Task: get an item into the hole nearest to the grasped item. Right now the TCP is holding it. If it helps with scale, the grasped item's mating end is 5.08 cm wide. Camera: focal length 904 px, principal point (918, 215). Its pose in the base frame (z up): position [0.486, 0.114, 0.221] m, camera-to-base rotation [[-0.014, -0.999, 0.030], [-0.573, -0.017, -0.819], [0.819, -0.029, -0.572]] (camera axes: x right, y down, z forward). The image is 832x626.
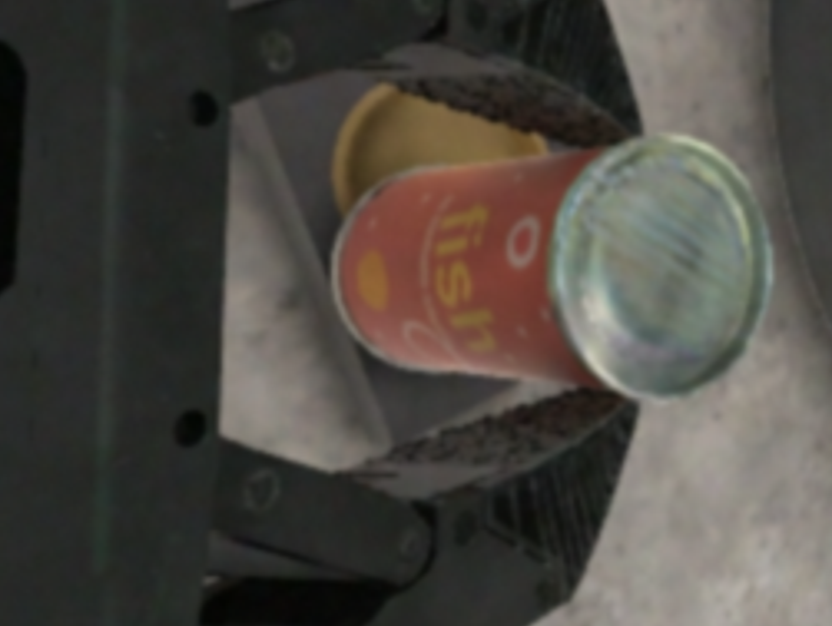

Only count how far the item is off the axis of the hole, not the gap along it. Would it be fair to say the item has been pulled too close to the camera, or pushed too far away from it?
pulled

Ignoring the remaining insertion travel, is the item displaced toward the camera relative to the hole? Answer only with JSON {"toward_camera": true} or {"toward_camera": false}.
{"toward_camera": true}

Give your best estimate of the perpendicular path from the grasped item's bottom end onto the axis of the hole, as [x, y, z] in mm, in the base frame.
[23.2, -6.4, 0.0]

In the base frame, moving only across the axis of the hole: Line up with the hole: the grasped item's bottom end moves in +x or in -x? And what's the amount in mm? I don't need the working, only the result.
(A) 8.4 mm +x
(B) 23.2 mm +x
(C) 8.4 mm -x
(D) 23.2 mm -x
B

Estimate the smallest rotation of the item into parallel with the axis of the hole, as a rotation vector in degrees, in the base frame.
[1, 0, 0]

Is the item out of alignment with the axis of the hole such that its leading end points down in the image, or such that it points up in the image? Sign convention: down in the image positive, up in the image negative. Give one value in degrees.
0

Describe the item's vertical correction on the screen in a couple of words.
Move it up

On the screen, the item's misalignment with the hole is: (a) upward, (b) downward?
(b) downward

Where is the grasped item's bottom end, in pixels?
(444, 267)

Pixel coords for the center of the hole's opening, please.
(453, 177)

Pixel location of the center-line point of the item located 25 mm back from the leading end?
(499, 267)

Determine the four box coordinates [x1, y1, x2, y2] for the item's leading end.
[330, 165, 539, 371]

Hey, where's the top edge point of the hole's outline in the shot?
(448, 78)

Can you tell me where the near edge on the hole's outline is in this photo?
(345, 178)

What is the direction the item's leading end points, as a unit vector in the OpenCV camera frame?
[-0.81, 0.04, 0.58]

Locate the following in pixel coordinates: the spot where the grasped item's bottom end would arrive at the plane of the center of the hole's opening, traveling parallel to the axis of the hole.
(428, 267)
